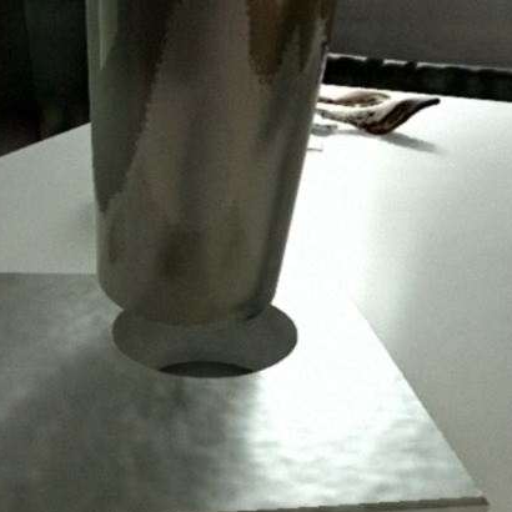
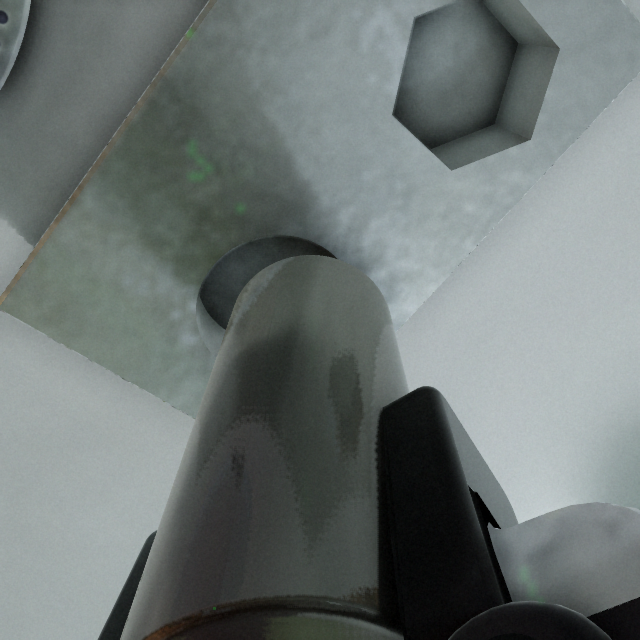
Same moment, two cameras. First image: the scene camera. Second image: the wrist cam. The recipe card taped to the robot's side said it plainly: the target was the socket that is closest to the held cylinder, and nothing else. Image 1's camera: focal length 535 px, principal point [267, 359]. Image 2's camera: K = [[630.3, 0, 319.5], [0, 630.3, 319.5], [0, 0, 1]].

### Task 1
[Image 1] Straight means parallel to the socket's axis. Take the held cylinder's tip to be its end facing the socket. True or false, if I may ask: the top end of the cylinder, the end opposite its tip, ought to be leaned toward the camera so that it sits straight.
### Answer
False
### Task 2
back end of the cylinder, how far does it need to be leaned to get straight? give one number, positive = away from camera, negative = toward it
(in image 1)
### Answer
+9°
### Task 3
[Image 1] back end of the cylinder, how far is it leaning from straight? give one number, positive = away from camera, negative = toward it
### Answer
-9°
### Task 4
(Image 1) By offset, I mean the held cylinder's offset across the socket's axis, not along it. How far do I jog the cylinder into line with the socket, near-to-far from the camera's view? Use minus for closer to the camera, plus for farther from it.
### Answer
-5 mm
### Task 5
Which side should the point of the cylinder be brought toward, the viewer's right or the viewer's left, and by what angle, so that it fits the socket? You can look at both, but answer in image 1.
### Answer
The viewer's right, 4°
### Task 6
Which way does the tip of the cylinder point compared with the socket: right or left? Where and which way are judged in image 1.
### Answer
Left
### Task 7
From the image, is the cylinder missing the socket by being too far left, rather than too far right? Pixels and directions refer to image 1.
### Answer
Yes
